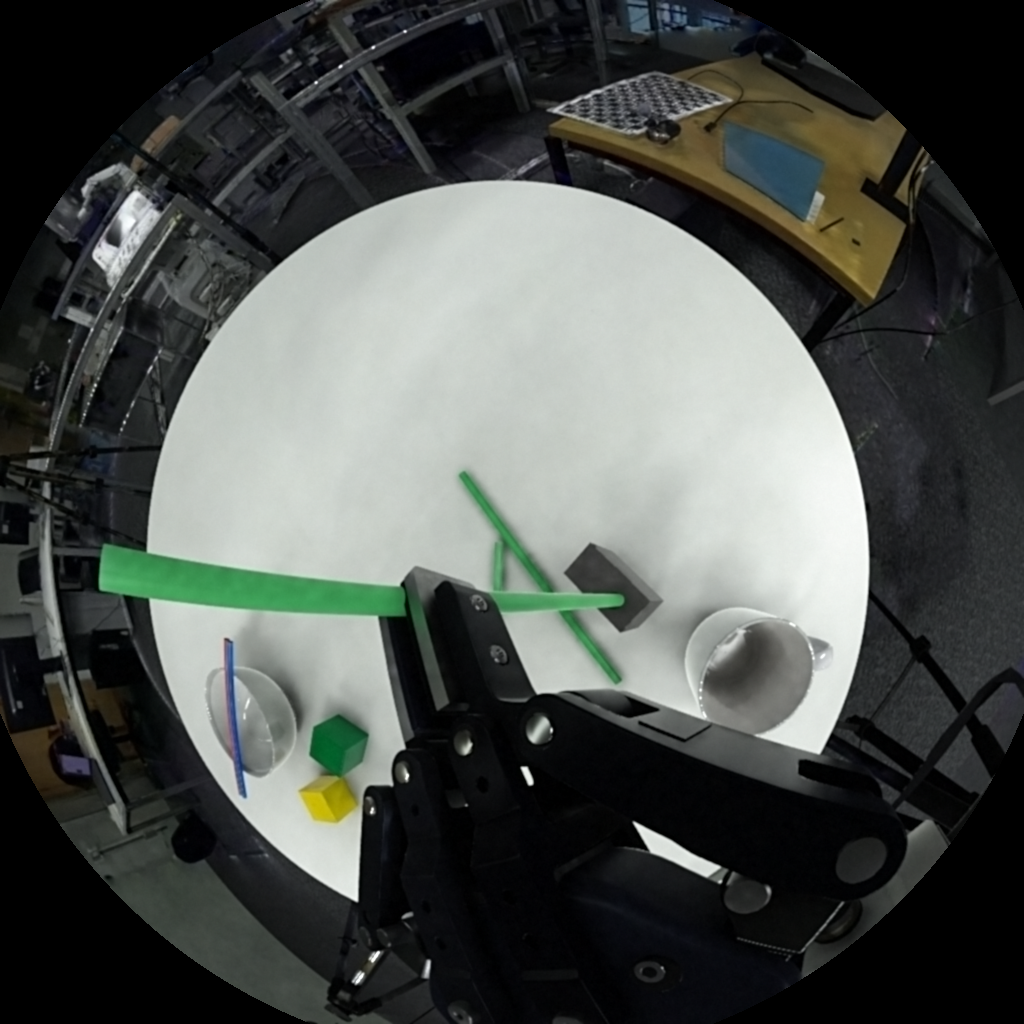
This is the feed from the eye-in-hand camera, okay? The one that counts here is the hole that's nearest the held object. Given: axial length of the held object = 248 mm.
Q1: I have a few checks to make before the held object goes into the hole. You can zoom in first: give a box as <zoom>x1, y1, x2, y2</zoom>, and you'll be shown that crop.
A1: <zoom>560, 550, 660, 650</zoom>
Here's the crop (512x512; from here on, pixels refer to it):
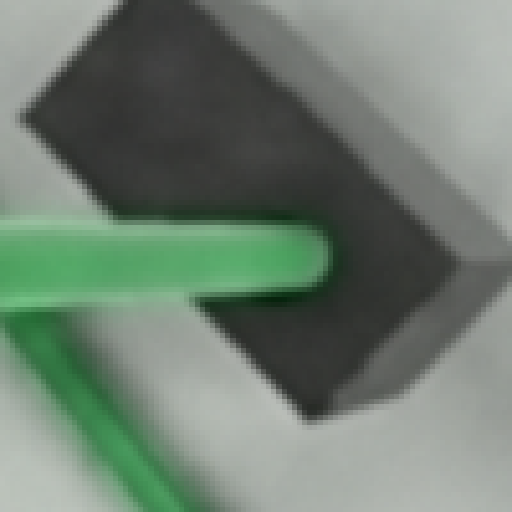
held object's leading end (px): (299, 257)
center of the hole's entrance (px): (277, 260)
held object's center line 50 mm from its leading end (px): (156, 263)
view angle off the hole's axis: 17°
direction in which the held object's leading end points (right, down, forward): [0.55, 0.20, 0.81]
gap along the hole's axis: 3.9 mm
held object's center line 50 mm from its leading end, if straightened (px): (166, 256)
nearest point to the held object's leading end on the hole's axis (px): (269, 260)
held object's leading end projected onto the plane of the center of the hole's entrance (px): (307, 257)
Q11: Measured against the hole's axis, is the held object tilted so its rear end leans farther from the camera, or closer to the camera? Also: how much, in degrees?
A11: farther, 1°
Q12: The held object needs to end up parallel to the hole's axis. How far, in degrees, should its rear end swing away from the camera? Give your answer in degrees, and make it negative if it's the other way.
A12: -1
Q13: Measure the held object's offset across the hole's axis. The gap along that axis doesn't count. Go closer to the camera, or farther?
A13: Farther.
